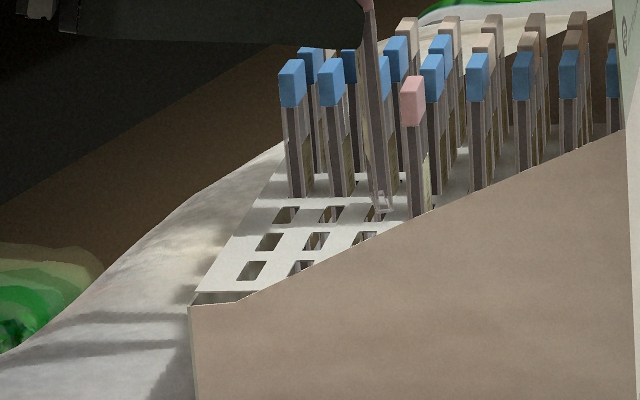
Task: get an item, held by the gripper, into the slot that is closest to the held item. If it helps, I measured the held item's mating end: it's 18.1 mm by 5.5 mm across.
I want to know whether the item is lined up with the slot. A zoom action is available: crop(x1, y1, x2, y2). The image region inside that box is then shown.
crop(260, 10, 570, 320)
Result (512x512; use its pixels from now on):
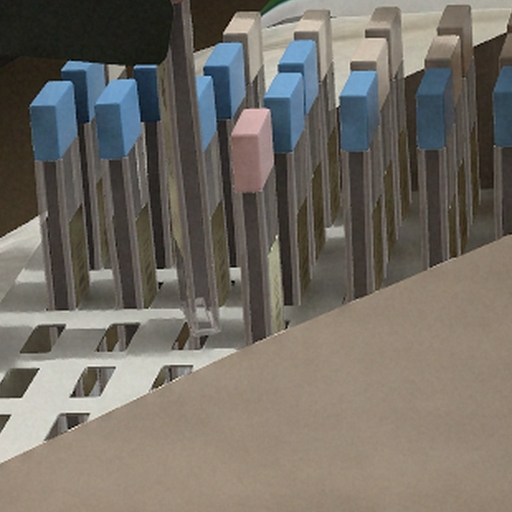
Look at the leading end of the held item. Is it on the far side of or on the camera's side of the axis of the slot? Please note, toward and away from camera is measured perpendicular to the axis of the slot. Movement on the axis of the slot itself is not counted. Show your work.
Lower end at x=200, y=319, slot at x=193, y=335
Gap along the axis ≈ 3.6 mm
Pushed straight in, it lands at x=201, y=338
Its miss has a component of 2.9 px towards the camera
Scale that way ≈ 1.62 px/mm
Offset = 2.9 / 1.62 = 1.8 mm
Answer: Camera's side
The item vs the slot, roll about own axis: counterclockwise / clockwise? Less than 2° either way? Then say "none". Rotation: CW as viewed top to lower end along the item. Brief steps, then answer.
Across its lower end, its midline runs from x=185, y=321 to x=215, y=317
Matched to the slot, that would run from x=185, y=320 to x=215, y=319
So it's rolled about 16° counterclockwise
Answer: Counterclockwise
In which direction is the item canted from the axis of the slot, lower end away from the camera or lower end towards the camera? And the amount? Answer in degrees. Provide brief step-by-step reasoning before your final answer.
Lower end at x=200, y=319
50 mm back along its center line: x=175, y=57
If it were straight, that would be at x=181, y=53
The difference has a component of 3.5 px towards the camera
At about 1.3 px/mm, that's 3.5 / 1.3 = 2.7 mm
Its top leans asin(2.7 / 50) = 3° that way, so its lower end points away from the camera
Answer: Away, 3°
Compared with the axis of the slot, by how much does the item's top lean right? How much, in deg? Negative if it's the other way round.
-1
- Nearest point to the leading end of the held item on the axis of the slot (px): x=191, y=317
